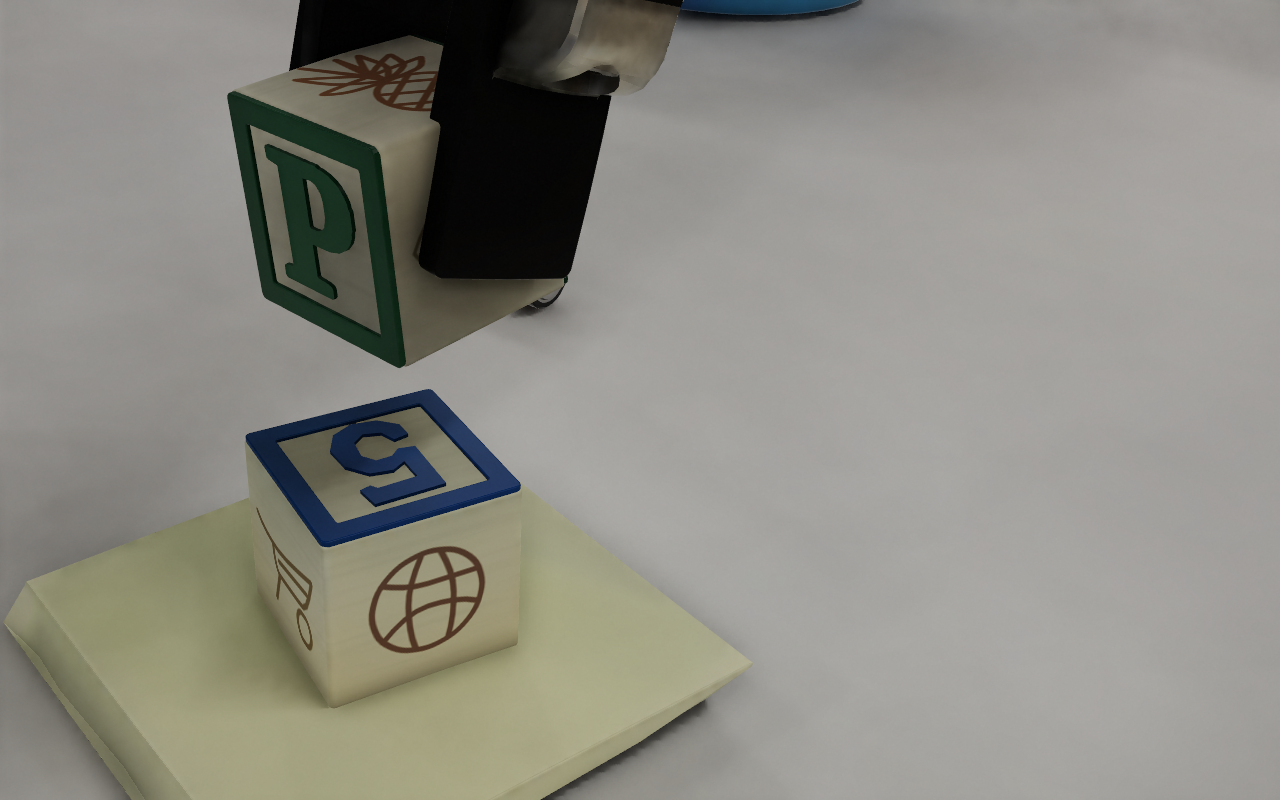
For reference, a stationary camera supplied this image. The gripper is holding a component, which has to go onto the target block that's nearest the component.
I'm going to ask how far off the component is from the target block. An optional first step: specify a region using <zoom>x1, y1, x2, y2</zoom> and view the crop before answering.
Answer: <zoom>130, 0, 900, 770</zoom>
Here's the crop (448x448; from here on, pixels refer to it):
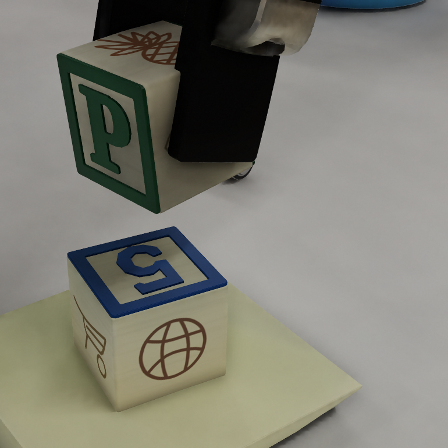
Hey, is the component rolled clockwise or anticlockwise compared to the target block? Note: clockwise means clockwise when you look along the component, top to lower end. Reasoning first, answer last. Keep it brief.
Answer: Across its lower end, its midline runs from (115, 193) to (212, 147)
Matched to the target block, that would run from (107, 187) to (221, 153)
So it's rolled about 15° anticlockwise
Answer: Anticlockwise
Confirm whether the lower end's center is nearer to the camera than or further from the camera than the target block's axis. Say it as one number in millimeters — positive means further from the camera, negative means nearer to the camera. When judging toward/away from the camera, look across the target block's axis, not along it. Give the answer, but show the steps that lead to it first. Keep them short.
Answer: Lower end at (166, 169), target block at (145, 267)
Gap along the axis ≈ 23.1 mm
Pushed straight on, it lands at (167, 253)
Its miss has a component of 13.3 px further from the camera
Scale that way ≈ 2.23 px/mm
Offset = 13.3 / 2.23 = 6.0 mm
Answer: +6.0
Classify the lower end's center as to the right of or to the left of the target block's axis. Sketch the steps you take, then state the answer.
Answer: Lower end at (166, 169), target block at (145, 267)
Gap along the axis ≈ 23.1 mm
Pushed straight on, it lands at (167, 253)
Its miss has a component of 22.2 px to the right
Scale that way ≈ 4.15 px/mm
Offset = 22.2 / 4.15 = 5.3 mm
Answer: Right
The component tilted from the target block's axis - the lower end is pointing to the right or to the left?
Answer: Right
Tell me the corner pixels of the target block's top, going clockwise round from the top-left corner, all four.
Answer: (64, 252), (174, 224), (229, 281), (111, 317)
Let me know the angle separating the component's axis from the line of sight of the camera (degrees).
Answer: 62
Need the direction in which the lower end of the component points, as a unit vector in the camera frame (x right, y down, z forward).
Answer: [0.02, 0.84, 0.54]
